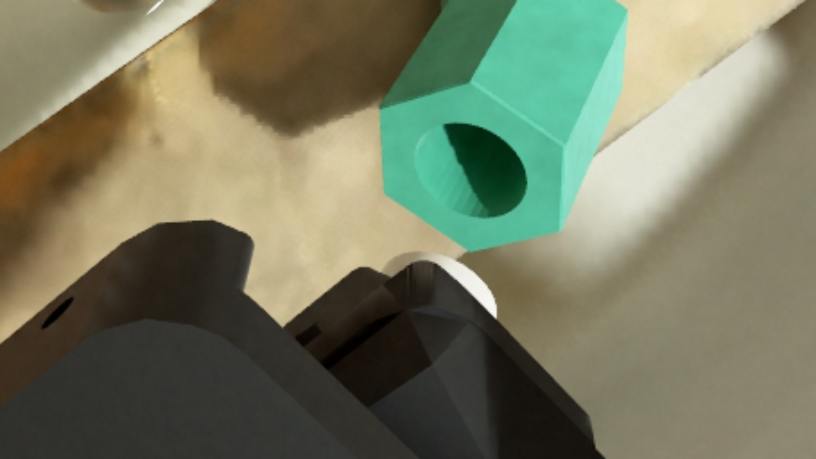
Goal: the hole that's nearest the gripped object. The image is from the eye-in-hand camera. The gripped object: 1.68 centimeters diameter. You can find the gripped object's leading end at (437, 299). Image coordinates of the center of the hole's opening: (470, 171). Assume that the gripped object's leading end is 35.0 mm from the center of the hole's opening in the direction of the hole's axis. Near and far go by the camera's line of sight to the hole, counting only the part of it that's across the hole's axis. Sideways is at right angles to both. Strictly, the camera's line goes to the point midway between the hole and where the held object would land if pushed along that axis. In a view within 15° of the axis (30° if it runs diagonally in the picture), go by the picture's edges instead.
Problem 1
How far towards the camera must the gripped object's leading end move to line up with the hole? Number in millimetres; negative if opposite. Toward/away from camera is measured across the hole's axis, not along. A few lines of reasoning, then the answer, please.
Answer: Leading end at (437, 299), hole at (470, 171)
Gap along the axis ≈ 35.0 mm
Pushed straight in, it lands at (514, 147)
Its miss has a component of 42.3 px towards the camera
Scale that way ≈ 4.8 px/mm
Offset = 42.3 / 4.8 = 8.8 mm
Answer: -8.8
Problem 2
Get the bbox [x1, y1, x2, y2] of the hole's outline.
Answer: [414, 122, 526, 217]
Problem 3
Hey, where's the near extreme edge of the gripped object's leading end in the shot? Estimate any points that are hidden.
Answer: (457, 261)
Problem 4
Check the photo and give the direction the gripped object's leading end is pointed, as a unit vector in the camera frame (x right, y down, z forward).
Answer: [0.28, -0.60, 0.75]
